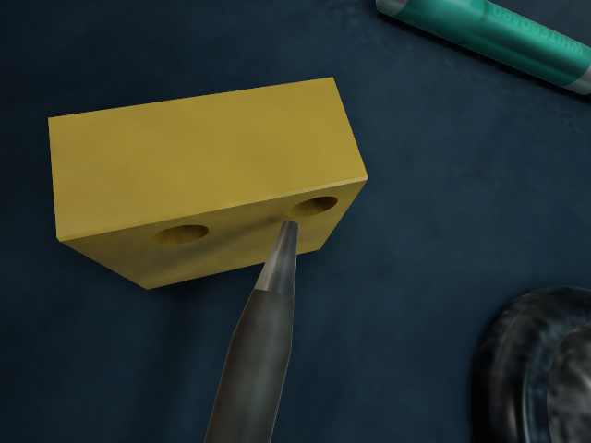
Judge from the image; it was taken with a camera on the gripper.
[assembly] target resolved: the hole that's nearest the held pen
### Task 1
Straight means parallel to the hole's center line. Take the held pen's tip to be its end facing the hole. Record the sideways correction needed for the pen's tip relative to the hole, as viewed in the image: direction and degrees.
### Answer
Left, 27.3°
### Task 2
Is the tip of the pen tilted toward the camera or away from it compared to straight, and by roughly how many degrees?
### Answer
Away from the camera, 5.1°
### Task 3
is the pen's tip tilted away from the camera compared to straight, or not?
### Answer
yes
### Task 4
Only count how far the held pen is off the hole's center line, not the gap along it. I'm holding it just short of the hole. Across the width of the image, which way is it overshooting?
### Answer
To the left.
